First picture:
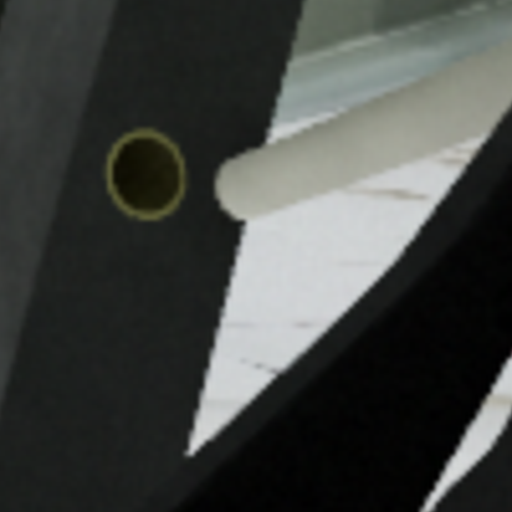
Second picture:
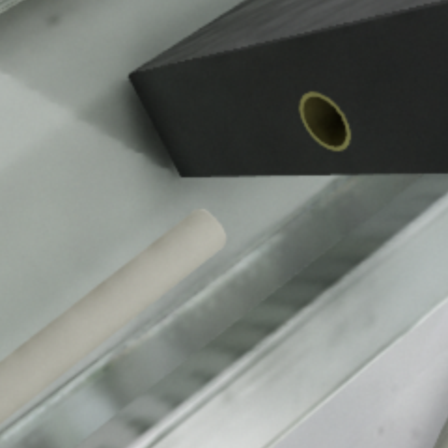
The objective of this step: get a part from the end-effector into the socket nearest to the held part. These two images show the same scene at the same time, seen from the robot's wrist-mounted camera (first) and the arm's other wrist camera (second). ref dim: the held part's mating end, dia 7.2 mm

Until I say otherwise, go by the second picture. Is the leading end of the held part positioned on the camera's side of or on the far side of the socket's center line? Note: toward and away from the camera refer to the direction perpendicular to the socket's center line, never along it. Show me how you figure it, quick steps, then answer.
The second picture: leading end at (212, 225), socket at (324, 121)
The first picture: leading end at (242, 189), socket at (146, 174)
Let g be the gap along the axis, d the offset away from the second picture's camera, and s the offset downward in the second picture
s ≈ 3.2 mm
In the second picture it looks 22.4 mm out along the axis: 0.84 g + 0.55 d - 0.01 s = 22.4
In the first picture it looks 3.7 mm across the axis (down is positive): -0.98 d - 0.21 s = 3.7
Solving: g = 29.6 mm, d = -4.5 mm
Answer: camera's side

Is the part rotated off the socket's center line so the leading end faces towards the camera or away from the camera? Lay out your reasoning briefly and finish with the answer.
If it were straight, the part would be seen about 65° from end-on
It's seen about 70° from end-on
Its back end leans 70 - 65 = 5° away from the camera, so its leading end points towards the camera
Answer: towards

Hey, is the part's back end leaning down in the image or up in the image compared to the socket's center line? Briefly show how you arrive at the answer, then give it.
Leading end at (212, 225)
30 mm back along its center line: (60, 344)
If it were straight, that would be at (58, 335)
The difference has a component of 8.9 px down in the image
At about 6.85 px/mm, that's 8.9 / 6.85 = 1.3 mm
Its back end leans asin(1.3 / 30) = 2° that way, so its leading end points up in the image
Answer: down
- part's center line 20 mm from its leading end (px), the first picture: (331, 154)
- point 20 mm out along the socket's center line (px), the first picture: (223, 159)
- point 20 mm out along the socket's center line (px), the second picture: (236, 184)
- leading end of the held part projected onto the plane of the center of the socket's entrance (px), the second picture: (348, 128)
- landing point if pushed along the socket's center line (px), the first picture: (124, 209)

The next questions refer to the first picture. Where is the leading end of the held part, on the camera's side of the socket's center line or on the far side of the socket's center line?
camera's side

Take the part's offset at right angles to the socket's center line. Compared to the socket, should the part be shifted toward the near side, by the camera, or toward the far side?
Toward the far side, 3.9 mm.
